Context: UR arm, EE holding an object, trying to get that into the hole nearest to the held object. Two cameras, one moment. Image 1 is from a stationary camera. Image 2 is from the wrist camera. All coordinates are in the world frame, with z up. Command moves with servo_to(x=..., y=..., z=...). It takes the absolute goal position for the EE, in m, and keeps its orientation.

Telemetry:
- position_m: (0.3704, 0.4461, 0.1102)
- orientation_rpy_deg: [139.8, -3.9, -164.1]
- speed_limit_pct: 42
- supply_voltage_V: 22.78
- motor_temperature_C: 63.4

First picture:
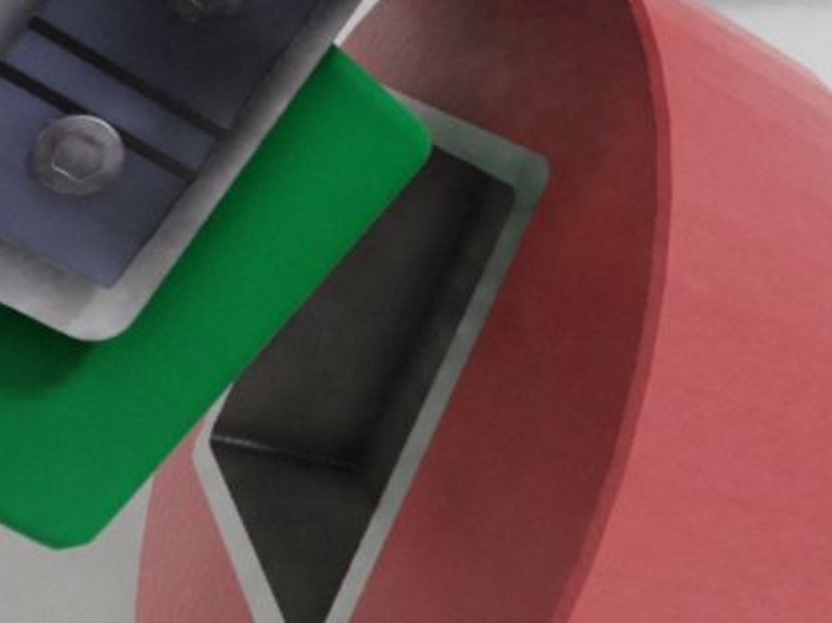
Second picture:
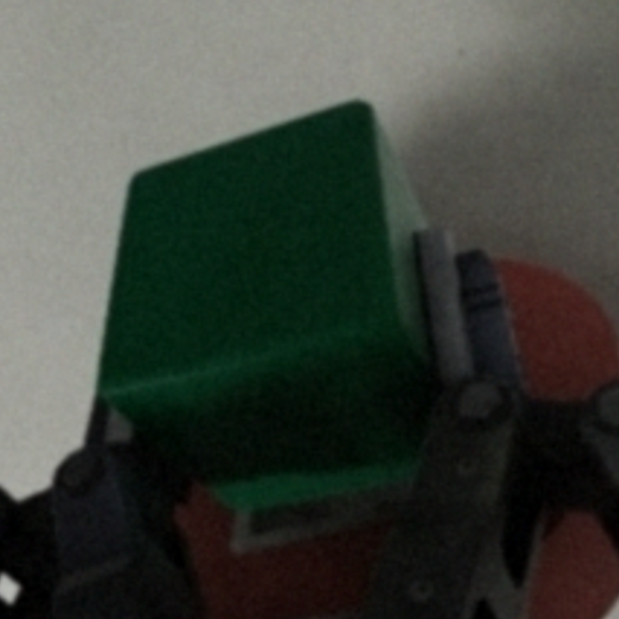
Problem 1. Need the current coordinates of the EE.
(0.3704, 0.4461, 0.1102)
